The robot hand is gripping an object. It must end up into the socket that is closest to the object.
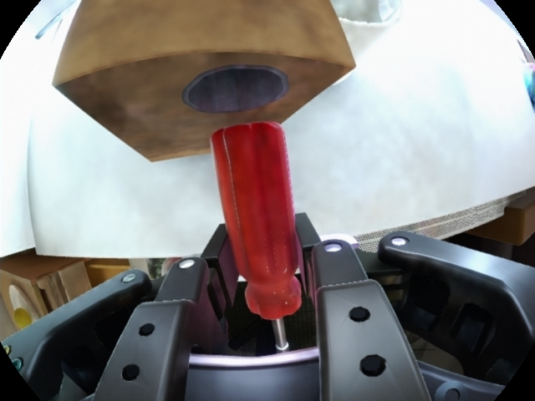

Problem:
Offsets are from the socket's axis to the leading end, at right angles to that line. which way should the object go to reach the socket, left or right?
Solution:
left

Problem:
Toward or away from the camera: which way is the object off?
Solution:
Away from the camera

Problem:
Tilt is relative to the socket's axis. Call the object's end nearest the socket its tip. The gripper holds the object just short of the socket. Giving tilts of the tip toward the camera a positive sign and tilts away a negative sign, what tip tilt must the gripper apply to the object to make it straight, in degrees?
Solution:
-11°

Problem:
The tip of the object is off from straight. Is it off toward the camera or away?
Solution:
toward

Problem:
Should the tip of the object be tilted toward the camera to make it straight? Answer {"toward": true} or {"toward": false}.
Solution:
{"toward": false}
